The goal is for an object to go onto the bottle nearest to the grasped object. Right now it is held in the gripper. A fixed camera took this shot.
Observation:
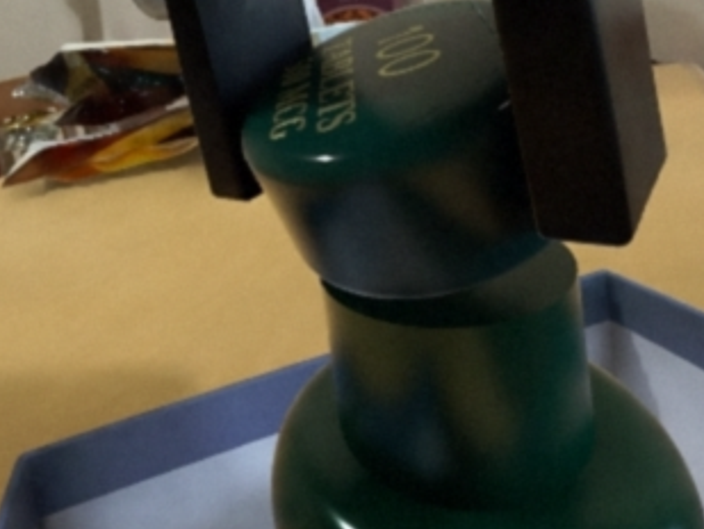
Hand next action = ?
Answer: Tilt the object's top 12° to the right and 20° away from the viewer, pivoting on its bottom. Move the object 4.6 mm toward the viewer. Then guide it straight on.
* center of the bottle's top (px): (440, 258)
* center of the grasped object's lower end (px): (429, 179)
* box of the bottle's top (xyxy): [318, 213, 578, 328]
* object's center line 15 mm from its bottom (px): (391, 85)
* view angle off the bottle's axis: 65°
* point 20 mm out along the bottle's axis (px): (421, 102)
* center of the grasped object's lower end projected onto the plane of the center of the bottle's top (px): (436, 243)
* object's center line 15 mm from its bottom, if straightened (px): (415, 68)
